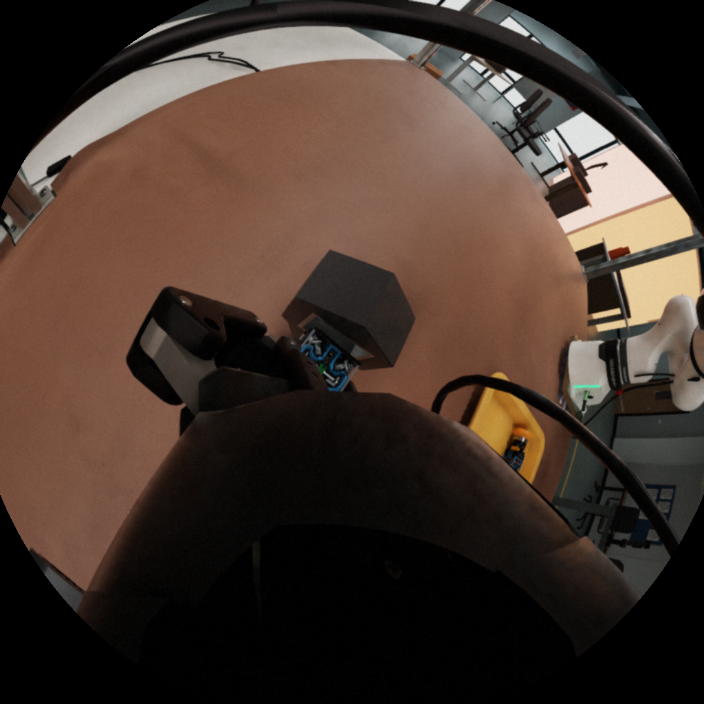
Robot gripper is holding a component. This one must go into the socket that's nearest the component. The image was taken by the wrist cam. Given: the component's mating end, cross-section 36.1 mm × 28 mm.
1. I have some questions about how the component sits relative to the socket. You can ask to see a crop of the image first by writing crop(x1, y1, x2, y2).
crop(290, 250, 420, 380)
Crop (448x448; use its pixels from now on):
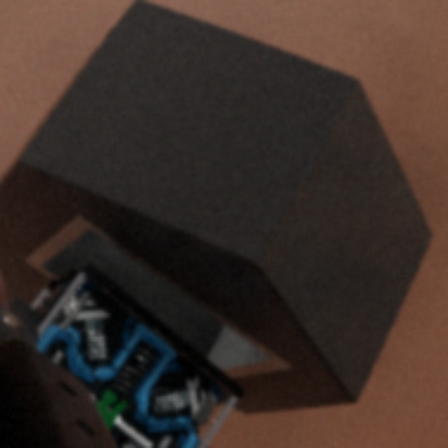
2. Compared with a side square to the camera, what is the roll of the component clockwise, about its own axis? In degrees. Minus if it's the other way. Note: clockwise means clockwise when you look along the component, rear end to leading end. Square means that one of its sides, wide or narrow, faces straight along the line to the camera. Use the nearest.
14
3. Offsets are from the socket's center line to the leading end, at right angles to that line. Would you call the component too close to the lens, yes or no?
Yes
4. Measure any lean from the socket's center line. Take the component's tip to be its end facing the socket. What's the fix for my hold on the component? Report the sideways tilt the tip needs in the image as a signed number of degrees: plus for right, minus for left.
-5°
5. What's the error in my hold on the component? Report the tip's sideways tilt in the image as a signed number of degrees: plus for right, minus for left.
5°
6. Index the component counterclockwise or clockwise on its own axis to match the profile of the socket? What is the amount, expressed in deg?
1 degree counterclockwise
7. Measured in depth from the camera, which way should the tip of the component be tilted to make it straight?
Away from the camera
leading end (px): [142, 332]
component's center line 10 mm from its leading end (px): [111, 375]
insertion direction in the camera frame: [0.45, -0.83, 0.32]
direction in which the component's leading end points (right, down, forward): [0.54, -0.79, 0.28]
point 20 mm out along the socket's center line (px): [98, 399]
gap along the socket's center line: 5 mm
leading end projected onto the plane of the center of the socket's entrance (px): [156, 307]
